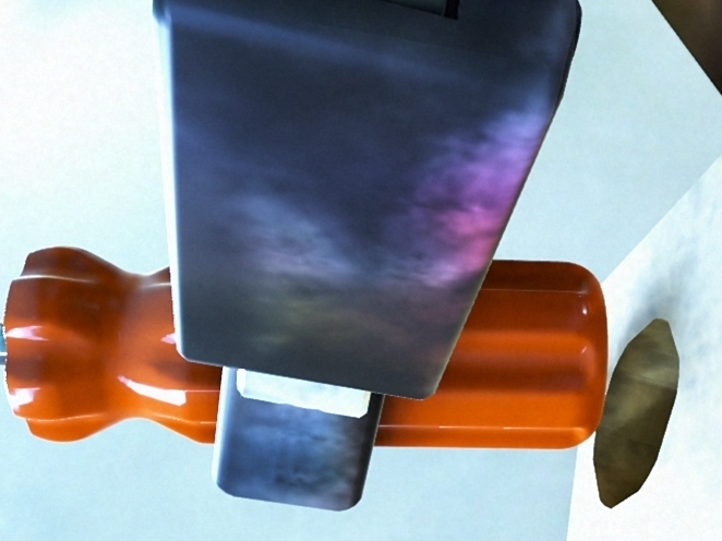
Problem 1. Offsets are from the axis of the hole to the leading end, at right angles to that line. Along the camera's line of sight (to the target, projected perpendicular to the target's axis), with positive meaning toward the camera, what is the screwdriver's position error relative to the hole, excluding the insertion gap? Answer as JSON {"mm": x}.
{"mm": -5.7}

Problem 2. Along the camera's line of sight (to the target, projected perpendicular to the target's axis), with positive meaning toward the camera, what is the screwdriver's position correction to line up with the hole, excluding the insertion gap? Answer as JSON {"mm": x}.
{"mm": 5.7}

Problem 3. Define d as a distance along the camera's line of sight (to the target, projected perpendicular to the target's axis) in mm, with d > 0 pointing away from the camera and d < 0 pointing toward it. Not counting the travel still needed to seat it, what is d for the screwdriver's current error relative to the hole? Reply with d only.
5.7

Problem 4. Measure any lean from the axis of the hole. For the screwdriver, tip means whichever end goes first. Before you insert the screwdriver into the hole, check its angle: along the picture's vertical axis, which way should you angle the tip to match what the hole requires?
Down

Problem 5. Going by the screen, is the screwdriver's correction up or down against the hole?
The correction is down on the screen.

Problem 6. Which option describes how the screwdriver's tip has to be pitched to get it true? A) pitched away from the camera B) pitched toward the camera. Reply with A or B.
A

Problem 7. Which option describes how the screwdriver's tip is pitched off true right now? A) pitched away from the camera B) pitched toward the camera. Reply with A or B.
B

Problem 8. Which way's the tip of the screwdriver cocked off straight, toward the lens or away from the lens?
Toward
